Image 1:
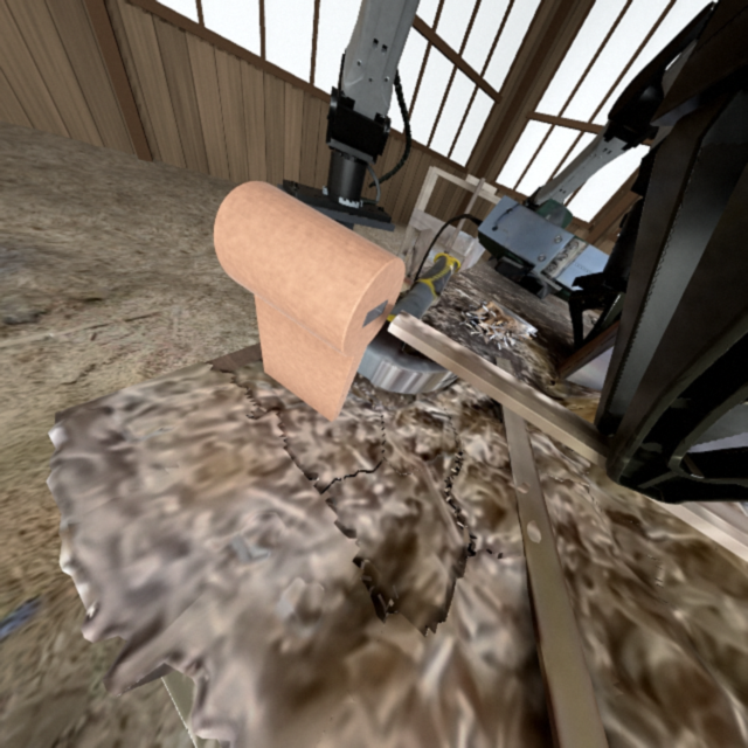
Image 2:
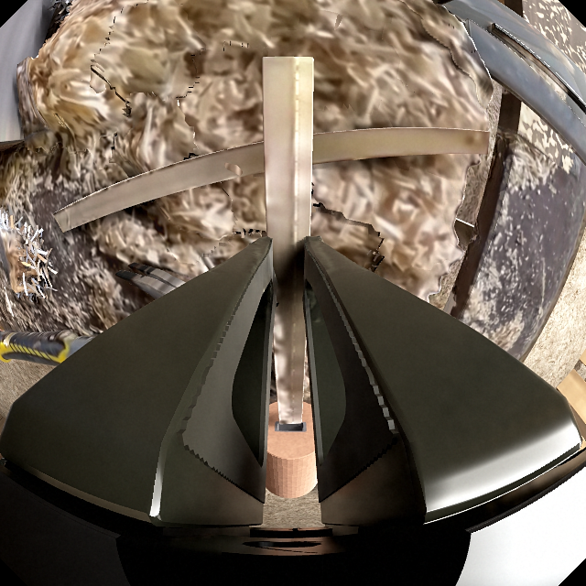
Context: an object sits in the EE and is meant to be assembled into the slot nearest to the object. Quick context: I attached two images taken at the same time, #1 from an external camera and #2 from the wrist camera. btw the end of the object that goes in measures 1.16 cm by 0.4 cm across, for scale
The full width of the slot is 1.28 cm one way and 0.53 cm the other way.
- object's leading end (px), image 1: (393, 319)
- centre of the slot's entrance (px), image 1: (375, 313)
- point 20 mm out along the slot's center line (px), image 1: (423, 343)
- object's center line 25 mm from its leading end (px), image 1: (457, 358)
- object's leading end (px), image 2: (290, 421)
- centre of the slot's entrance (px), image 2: (290, 426)
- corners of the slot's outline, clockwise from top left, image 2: (277, 422), (303, 422), (303, 431), (277, 430)
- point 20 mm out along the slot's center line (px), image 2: (291, 401)
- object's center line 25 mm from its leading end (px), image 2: (289, 386)
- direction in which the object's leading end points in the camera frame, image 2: [0.00, 0.90, 0.44]
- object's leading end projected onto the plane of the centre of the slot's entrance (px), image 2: (290, 429)
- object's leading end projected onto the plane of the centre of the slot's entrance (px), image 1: (377, 308)
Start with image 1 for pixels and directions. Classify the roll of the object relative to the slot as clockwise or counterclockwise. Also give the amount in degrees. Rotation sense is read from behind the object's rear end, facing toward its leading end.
counterclockwise, 1 degree
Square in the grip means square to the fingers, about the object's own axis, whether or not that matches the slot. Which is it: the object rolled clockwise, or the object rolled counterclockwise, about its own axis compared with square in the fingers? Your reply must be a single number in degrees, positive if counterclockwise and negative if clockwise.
0
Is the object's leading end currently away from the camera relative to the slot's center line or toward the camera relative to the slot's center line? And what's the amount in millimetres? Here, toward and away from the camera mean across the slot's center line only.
toward, 1 mm
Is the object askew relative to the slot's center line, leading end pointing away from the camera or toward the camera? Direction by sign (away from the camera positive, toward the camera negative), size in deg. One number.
-1
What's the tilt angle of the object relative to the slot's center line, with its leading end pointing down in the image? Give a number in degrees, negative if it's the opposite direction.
0
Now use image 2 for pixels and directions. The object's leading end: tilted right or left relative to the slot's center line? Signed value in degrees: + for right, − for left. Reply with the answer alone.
+1
